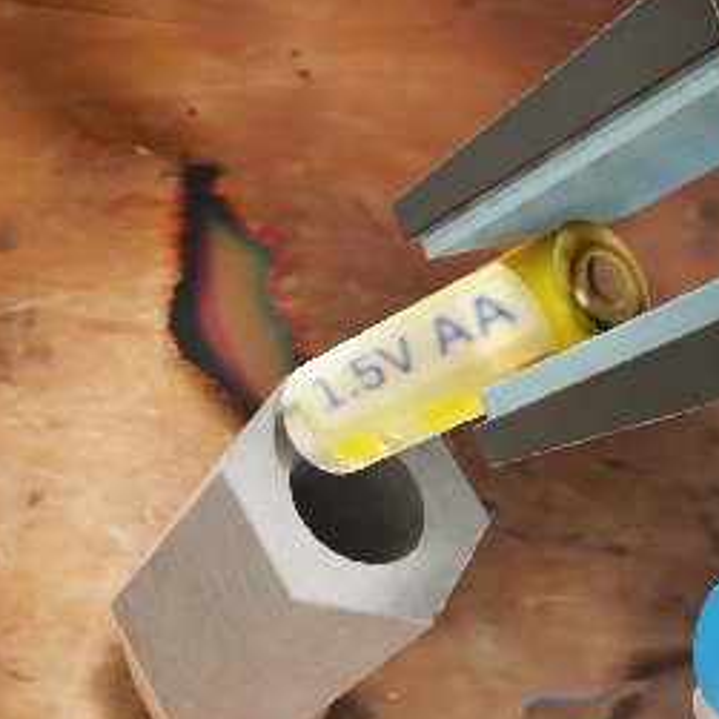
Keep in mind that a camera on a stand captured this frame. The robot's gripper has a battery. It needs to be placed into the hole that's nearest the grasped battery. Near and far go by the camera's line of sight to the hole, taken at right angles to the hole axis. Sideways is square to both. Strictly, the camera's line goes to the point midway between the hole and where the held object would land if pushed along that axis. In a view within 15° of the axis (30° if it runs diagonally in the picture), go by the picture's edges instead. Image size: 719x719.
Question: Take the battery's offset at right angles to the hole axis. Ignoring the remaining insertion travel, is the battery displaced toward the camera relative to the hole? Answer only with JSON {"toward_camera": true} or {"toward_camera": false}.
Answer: {"toward_camera": false}
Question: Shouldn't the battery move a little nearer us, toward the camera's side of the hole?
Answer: Yes
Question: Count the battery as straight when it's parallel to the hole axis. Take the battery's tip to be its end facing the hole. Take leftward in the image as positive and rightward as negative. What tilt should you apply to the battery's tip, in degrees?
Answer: -15°
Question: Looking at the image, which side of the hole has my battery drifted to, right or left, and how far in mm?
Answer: Left, 9.3 mm
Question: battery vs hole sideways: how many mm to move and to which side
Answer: 9.3 mm, right
